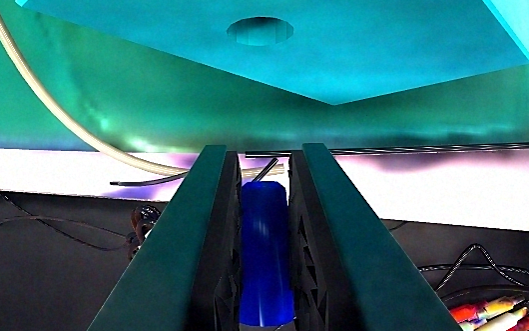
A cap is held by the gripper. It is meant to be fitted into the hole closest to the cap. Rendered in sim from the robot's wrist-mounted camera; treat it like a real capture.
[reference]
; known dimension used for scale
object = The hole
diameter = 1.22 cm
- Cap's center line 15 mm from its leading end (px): (264, 259)
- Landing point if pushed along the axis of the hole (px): (259, 48)
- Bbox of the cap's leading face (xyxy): [239, 180, 285, 182]
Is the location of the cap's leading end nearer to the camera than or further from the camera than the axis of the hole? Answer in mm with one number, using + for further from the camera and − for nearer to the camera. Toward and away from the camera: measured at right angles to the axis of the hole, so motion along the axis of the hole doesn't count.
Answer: 7.3
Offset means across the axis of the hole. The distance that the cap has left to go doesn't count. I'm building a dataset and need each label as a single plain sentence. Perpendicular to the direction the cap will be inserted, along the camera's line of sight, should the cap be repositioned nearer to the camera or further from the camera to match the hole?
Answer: It should be repositioned nearer to the camera.
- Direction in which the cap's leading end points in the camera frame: [-0.02, -1.00, 0.02]
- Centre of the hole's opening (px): (260, 32)
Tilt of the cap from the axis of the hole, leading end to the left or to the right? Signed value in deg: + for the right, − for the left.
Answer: 0
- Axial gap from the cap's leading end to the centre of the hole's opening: 26.2 mm
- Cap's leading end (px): (262, 181)
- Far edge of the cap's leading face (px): (262, 182)
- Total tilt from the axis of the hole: 1°
